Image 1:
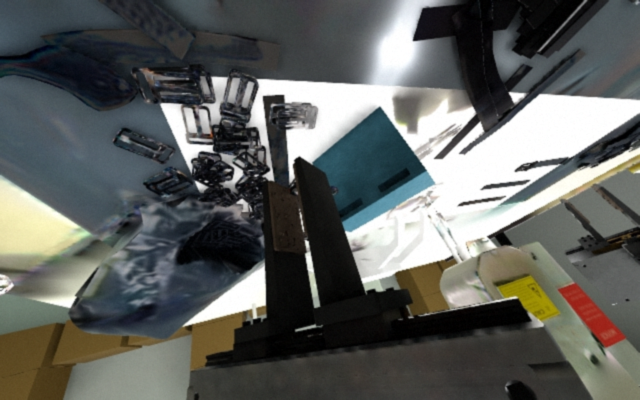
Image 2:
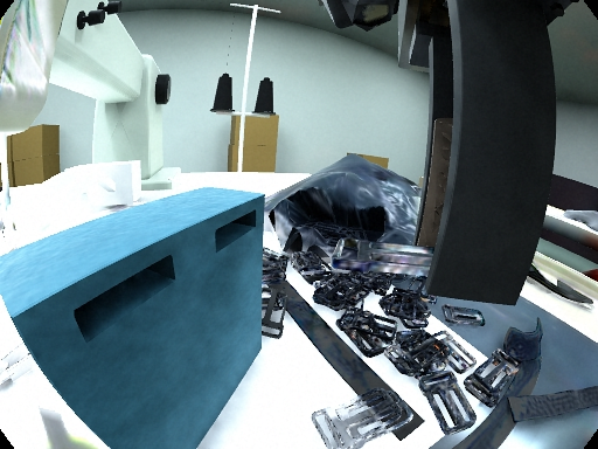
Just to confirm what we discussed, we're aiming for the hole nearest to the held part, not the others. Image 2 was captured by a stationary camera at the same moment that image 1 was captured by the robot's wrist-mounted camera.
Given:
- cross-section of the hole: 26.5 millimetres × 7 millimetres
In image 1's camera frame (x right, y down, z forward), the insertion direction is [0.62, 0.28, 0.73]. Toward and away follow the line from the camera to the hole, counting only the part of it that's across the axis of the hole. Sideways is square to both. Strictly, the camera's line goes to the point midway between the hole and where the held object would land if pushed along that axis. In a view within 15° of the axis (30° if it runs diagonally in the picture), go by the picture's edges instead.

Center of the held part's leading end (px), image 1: (328, 196)
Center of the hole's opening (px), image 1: (349, 208)
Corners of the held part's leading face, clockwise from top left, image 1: (318, 201), (339, 189), (340, 191), (319, 204)
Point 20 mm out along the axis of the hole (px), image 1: (336, 202)
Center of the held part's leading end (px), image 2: (335, 250)
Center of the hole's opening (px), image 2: (238, 228)
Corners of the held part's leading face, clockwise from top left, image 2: (339, 236), (339, 243), (329, 267), (330, 258)
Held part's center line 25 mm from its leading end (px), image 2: (420, 258)
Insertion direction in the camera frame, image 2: [-0.95, -0.16, 0.25]
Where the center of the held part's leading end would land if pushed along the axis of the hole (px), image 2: (236, 231)
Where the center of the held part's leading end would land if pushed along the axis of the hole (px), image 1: (350, 207)
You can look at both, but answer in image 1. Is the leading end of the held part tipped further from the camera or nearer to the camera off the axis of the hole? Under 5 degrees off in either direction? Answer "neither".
neither
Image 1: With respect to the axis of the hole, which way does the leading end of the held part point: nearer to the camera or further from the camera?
Further
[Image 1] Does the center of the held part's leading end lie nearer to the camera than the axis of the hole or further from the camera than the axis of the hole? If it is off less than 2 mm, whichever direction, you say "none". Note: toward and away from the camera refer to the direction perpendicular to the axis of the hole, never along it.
none
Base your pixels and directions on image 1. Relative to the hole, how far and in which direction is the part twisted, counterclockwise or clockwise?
It's twisted 4.3° clockwise.
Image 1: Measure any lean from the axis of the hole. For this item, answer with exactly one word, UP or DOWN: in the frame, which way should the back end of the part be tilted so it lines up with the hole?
UP
